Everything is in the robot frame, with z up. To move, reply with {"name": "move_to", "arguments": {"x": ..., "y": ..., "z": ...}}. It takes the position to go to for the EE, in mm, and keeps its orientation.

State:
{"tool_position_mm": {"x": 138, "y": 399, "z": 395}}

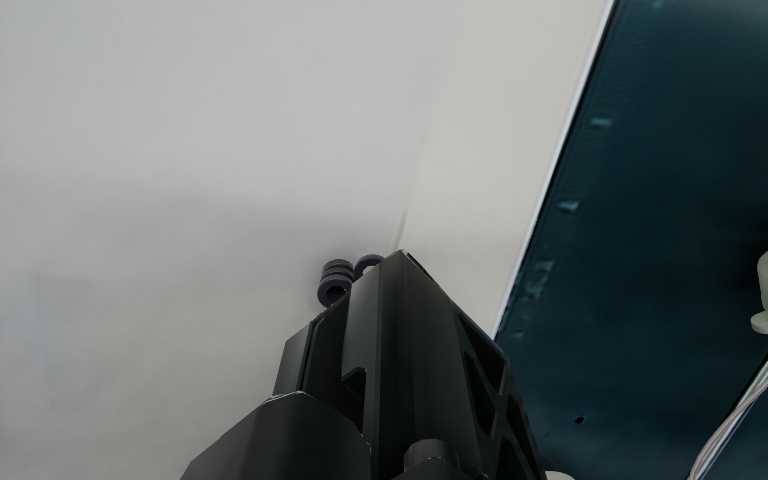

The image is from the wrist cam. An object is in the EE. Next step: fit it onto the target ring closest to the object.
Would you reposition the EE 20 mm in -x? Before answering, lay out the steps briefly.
Now at {"x": 138, "y": 399, "z": 395}
Move by {"x": -20, "y": 0, "z": 0}
x: 138 - 20 = 118
y: 399 + 0 = 399
z: 395 + 0 = 395
=> {"name": "move_to", "arguments": {"x": 118, "y": 399, "z": 395}}
